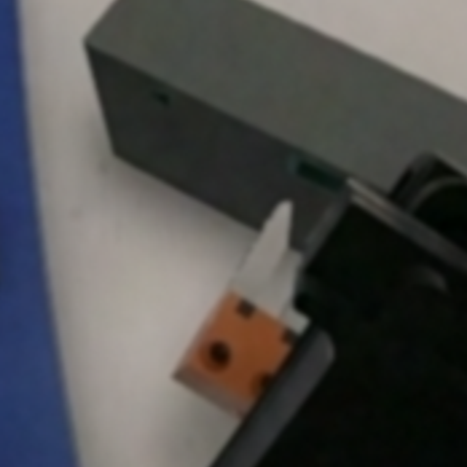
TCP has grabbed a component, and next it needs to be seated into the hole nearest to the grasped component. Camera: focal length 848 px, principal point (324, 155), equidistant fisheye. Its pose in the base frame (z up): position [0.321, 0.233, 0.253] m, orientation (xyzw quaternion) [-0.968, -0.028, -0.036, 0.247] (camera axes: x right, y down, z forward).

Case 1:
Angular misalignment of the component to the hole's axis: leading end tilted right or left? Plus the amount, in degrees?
0°
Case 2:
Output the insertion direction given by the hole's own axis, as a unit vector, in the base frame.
[0.42, 0.91, 0.00]
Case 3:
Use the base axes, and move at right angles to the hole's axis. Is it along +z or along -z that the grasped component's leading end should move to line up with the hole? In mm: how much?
+z, 0.5 mm
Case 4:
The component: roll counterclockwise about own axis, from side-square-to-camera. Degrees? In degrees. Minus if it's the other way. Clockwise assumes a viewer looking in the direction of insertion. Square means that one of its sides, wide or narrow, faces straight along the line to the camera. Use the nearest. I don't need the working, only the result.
-8
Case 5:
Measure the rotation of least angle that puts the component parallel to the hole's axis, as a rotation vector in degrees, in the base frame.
[5, -2, -1]
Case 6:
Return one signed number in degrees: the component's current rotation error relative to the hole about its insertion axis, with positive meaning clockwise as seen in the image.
16
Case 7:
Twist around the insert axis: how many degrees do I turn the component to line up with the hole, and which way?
16°, counterclockwise
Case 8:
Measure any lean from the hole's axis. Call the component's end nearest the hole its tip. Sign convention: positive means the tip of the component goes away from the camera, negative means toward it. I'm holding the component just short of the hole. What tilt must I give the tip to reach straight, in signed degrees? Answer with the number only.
-6
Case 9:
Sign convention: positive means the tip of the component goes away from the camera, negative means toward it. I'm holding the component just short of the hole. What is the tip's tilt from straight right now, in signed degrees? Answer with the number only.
6
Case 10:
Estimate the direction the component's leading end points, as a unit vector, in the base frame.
[0.40, 0.91, -0.10]
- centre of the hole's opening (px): (337, 186)
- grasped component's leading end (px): (314, 224)
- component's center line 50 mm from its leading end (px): (220, 391)
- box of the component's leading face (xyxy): [278, 198, 351, 250]
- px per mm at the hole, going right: 3.9
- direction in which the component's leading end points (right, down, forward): [0.43, -0.72, 0.54]
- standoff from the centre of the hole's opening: 12.5 mm
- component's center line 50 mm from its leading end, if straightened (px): (216, 394)
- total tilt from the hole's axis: 6°
